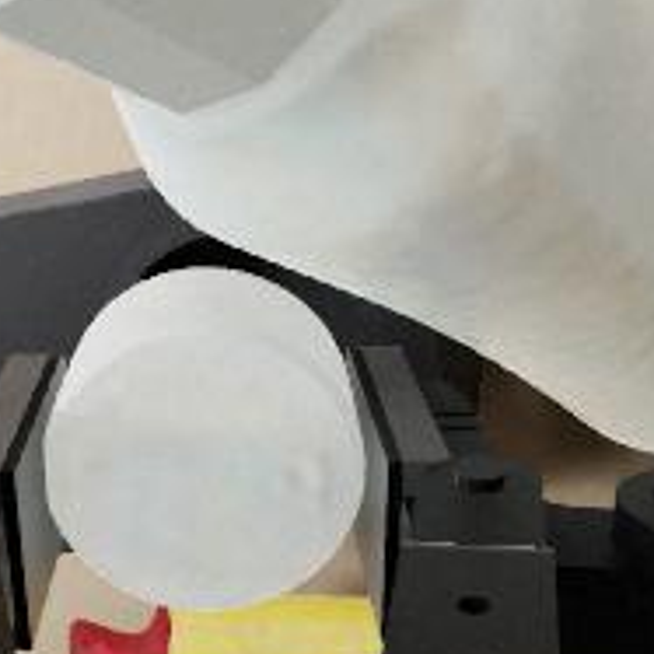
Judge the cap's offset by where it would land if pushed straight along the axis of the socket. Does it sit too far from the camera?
No.

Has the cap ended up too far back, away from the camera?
No

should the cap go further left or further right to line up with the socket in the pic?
further right

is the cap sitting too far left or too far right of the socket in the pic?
too far left

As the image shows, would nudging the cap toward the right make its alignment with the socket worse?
No

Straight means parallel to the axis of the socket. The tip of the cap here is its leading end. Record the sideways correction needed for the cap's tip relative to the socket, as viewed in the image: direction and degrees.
Right, 5.7°

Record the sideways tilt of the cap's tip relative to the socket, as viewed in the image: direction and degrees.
Left, 5.7°
